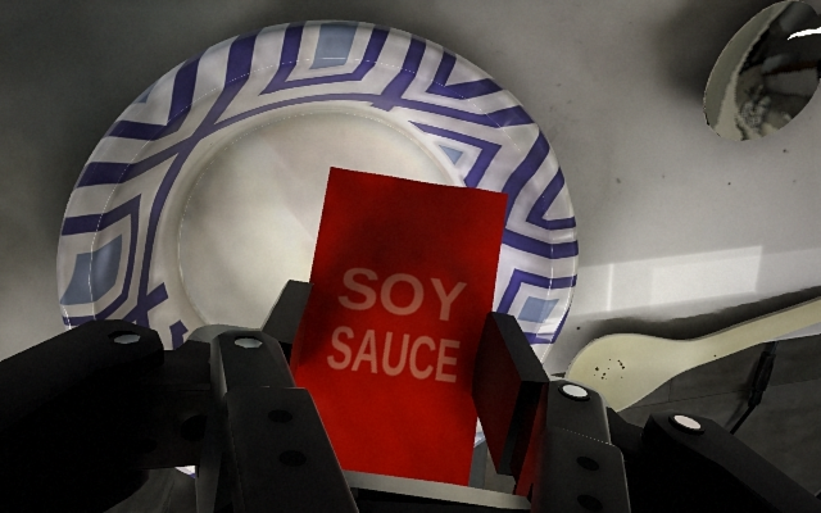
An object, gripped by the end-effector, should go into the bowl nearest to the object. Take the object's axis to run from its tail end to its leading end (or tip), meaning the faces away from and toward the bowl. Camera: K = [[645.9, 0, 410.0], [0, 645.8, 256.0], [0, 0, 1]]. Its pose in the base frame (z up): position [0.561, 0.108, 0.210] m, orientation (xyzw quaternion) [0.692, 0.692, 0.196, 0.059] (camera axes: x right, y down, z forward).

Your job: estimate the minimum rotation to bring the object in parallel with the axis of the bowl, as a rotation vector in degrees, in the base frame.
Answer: [-3, 32, 0]
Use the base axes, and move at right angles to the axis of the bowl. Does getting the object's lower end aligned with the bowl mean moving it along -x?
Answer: No
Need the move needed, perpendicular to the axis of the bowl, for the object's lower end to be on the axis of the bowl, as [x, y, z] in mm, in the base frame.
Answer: [1.2, -12.0, 0.0]
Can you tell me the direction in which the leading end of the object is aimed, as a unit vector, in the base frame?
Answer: [0.52, 0.05, -0.85]
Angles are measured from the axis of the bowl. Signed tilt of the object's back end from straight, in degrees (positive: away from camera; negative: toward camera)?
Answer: -31°
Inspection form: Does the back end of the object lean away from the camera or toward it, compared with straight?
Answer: The back end leans 31° toward the camera.
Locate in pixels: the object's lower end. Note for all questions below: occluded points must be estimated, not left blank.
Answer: (393, 341)
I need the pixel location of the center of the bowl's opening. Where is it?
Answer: (334, 297)
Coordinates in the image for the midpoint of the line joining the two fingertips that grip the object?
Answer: (395, 332)
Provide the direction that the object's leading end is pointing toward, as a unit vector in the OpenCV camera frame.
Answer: [-0.13, 0.19, 0.97]
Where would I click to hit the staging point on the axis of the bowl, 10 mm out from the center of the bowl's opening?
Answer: (337, 312)
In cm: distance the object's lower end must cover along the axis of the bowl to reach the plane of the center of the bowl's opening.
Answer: 3.12 cm
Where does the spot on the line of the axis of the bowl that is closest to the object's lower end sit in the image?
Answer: (345, 349)
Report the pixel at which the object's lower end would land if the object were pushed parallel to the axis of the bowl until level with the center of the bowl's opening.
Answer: (375, 291)
